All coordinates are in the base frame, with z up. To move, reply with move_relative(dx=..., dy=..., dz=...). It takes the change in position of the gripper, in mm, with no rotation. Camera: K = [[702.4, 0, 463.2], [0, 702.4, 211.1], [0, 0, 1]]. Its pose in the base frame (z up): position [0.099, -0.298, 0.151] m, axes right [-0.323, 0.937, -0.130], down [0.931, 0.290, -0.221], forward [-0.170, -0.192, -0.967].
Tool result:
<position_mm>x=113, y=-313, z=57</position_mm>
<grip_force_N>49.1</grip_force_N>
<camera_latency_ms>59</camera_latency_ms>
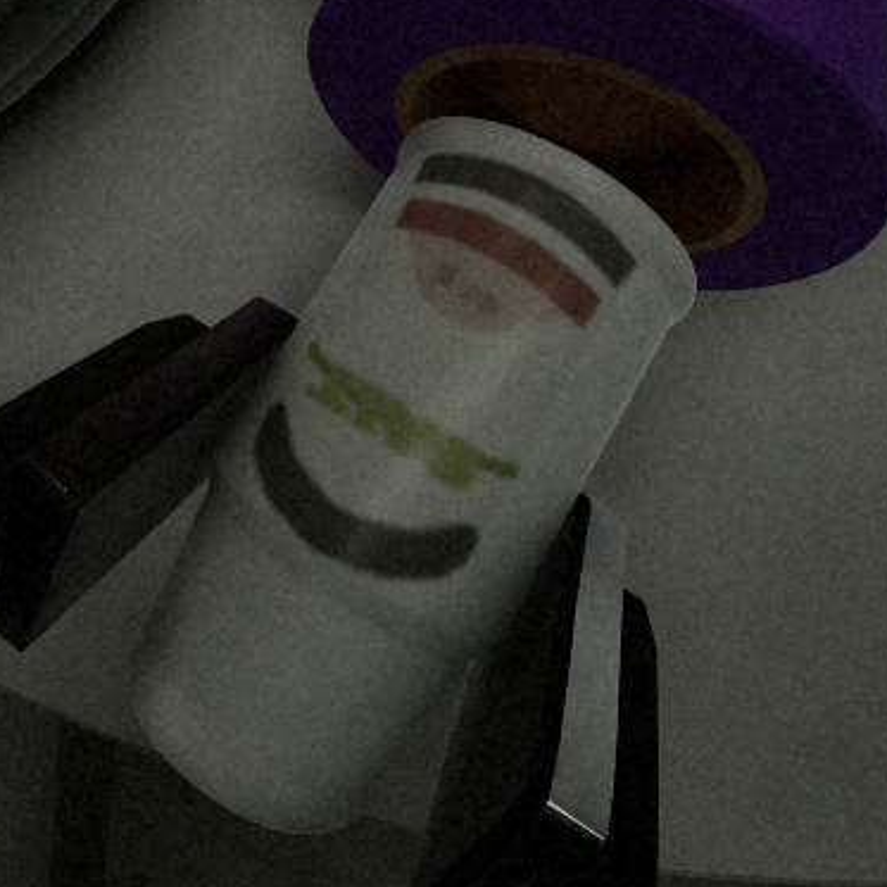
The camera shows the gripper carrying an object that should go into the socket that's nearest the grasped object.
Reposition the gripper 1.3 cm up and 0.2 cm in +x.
move_relative(dx=2, dy=0, dz=13)
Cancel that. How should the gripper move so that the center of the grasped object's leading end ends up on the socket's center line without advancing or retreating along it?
move_relative(dx=0, dy=1, dz=0)
